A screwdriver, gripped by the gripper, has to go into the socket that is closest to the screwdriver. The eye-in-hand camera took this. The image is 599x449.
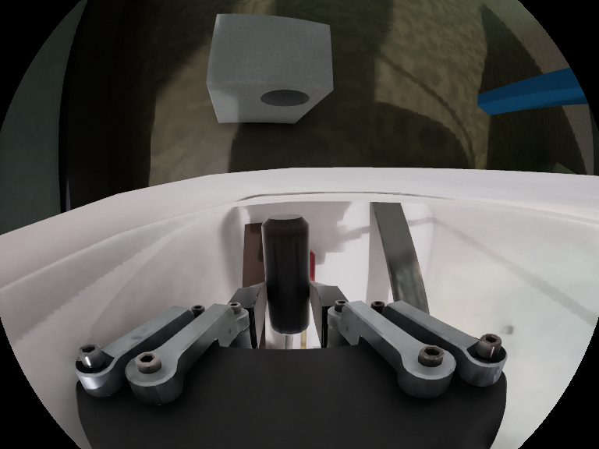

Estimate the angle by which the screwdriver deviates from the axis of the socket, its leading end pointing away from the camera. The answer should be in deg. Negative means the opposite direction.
1
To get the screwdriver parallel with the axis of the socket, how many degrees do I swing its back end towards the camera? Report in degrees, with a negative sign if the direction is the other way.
-1
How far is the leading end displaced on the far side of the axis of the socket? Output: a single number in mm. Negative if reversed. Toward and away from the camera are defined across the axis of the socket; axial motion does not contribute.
-1.7
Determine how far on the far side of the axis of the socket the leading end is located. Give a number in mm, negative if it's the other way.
-1.7
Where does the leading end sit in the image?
[285, 216]
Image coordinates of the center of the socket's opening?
[284, 98]
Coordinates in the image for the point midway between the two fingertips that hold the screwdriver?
[288, 286]
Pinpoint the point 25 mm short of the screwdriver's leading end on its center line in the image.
[286, 257]
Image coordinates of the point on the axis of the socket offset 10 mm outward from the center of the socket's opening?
[284, 114]
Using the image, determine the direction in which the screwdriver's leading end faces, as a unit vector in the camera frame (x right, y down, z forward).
[-0.01, -0.98, -0.20]
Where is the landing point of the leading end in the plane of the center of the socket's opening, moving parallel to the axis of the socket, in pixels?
[285, 97]
